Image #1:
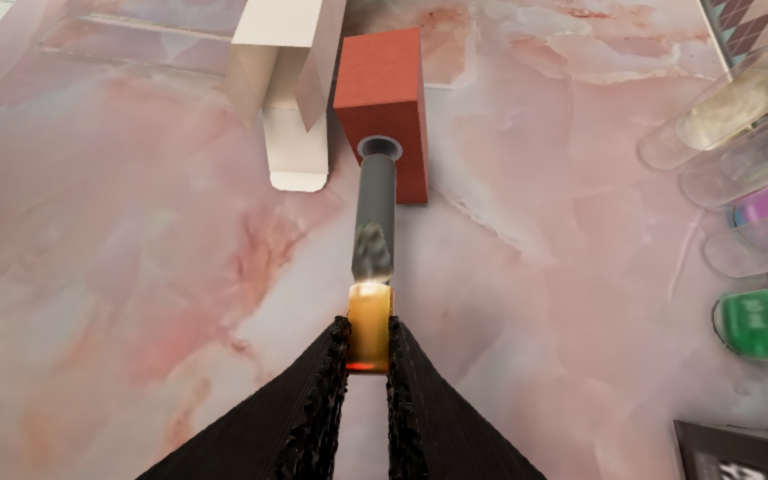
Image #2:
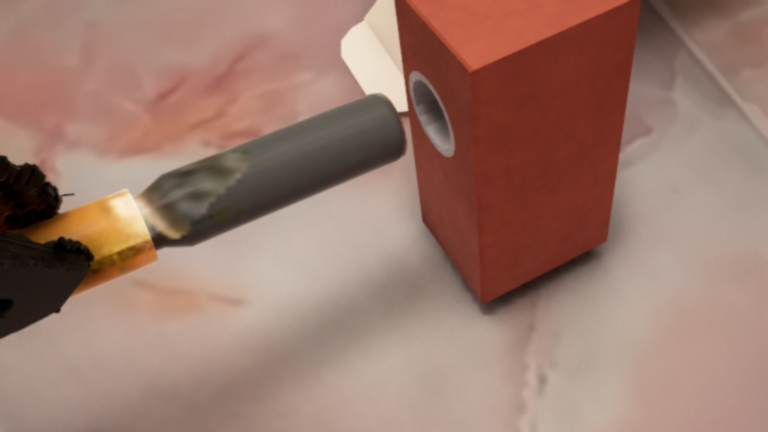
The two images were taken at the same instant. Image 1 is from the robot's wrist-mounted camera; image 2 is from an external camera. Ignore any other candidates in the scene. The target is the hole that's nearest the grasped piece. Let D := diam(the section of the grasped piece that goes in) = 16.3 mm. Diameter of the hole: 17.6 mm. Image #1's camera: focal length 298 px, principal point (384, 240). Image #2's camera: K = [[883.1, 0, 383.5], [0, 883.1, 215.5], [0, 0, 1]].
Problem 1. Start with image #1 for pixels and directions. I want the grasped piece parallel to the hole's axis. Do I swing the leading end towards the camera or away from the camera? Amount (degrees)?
7 degrees towards
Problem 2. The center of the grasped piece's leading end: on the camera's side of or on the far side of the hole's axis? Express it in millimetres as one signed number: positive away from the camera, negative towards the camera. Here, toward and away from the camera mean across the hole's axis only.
-3.6
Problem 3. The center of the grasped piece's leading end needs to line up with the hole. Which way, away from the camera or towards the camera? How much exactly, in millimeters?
3.6 mm away
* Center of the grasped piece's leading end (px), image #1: (378, 165)
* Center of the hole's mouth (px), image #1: (379, 150)
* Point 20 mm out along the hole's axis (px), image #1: (376, 186)
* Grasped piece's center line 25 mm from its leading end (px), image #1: (375, 211)
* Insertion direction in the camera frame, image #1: [0.06, -0.93, 0.35]
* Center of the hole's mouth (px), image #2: (431, 114)
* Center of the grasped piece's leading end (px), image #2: (389, 125)
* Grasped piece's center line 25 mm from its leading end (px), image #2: (290, 164)
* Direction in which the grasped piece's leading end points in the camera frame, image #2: [0.87, -0.38, 0.32]
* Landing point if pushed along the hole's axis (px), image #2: (432, 106)
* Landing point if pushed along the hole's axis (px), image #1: (380, 145)
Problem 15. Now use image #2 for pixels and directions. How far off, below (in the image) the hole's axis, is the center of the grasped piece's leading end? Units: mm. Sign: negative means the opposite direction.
-1.7
